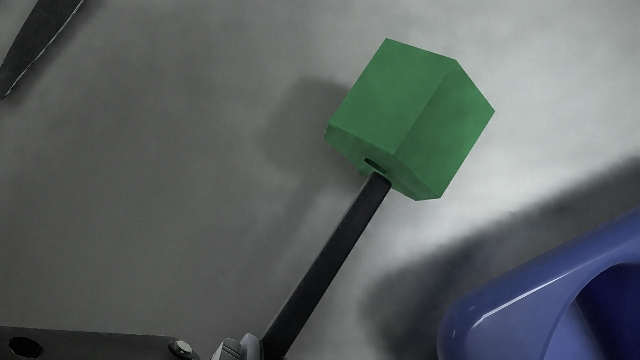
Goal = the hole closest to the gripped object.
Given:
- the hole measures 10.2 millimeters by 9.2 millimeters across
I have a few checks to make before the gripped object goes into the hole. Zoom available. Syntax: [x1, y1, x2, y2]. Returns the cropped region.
[300, 130, 420, 250]
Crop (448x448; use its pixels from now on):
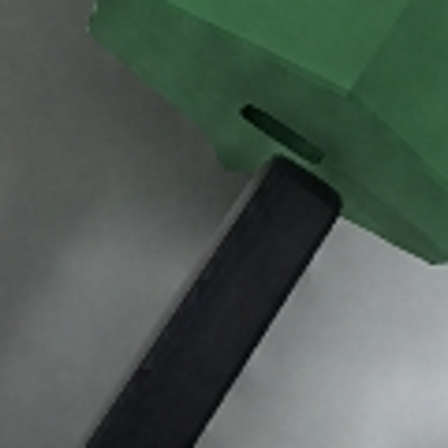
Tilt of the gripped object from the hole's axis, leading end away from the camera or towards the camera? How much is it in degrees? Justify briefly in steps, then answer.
If it were straight, the gripped object would be seen about 79° from end-on
It's seen about 81° from end-on
Its tail end leans 81 - 79 = 2° away from the camera, so its leading end points towards the camera
Answer: towards, 2 degrees
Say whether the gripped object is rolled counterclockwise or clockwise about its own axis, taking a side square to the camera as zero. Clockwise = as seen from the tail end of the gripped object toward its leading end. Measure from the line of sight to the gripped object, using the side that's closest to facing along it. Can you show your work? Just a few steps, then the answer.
Across its leading end, its midline runs from [276, 149] to [344, 196]
Square to the camera, that would run from [275, 150] to [346, 196]
So it's rolled about 13° clockwise
Answer: clockwise
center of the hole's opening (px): [282, 135]
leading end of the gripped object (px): [310, 173]
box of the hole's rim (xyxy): [239, 104, 329, 164]
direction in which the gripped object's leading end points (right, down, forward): [0.55, -0.83, 0.06]
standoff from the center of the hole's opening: 2.2 mm
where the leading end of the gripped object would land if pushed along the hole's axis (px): [322, 155]
